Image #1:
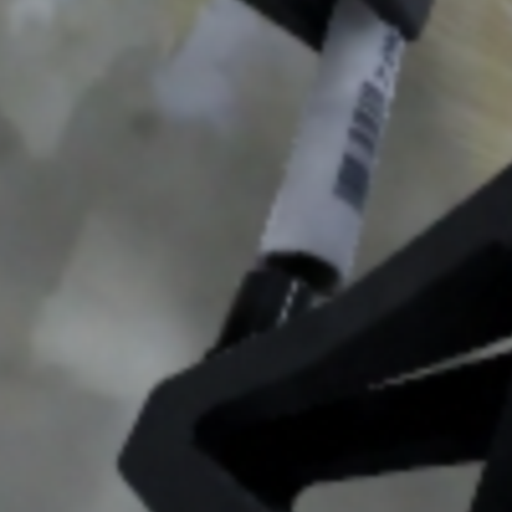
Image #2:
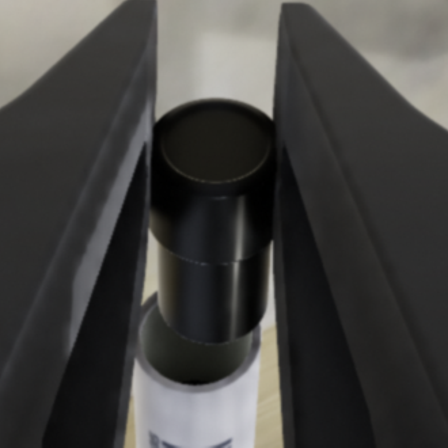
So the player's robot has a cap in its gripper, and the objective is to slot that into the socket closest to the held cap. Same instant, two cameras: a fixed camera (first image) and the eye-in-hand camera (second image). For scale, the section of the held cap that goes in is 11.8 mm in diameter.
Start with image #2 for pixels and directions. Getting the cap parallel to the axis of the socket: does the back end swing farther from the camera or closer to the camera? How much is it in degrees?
Closer, 4°

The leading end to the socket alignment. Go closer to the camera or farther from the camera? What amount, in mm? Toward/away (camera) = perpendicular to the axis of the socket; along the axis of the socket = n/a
Closer, 2 mm

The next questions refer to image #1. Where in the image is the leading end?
(278, 287)

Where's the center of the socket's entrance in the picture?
(300, 274)

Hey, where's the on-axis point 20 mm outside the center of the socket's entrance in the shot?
(265, 392)

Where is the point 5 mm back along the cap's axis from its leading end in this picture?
(268, 316)

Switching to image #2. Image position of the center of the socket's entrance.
(196, 332)

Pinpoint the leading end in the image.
(213, 300)

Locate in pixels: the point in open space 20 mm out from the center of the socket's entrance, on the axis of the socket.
(197, 215)

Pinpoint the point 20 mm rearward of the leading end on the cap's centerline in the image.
(215, 169)

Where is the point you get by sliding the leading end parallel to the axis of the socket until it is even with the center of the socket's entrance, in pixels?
(212, 317)

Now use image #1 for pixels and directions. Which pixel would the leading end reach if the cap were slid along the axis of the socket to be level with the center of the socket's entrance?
(284, 270)
